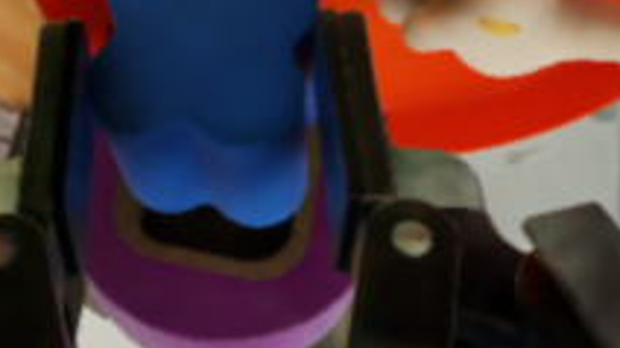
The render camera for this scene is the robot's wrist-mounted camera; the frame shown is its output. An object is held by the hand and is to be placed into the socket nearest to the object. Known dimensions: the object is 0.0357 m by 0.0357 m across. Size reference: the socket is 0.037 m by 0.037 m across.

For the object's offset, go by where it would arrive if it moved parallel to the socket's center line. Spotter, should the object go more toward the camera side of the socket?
No
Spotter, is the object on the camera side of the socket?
Yes
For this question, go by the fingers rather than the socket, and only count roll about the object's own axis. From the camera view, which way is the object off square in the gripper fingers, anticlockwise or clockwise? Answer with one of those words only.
clockwise
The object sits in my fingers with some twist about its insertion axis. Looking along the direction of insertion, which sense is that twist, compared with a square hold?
Clockwise
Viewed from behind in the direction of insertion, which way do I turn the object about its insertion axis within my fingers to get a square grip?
Anticlockwise
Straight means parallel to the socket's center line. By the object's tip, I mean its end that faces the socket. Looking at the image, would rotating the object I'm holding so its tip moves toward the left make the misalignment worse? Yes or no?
No
